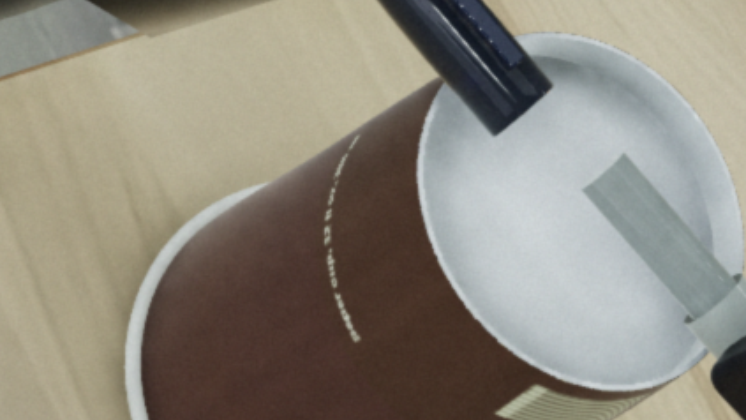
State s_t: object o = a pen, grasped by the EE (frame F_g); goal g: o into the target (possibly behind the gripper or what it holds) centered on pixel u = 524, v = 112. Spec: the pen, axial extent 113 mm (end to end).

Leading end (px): (602, 170)
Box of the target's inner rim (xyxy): [498, 90, 549, 134]
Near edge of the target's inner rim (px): (524, 113)
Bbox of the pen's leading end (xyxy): [580, 151, 623, 189]
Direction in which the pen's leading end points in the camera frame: [-0.66, -0.75, -0.12]
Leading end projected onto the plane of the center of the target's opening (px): (540, 98)
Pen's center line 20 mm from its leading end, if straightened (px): (684, 267)
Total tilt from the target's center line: 0.4 deg
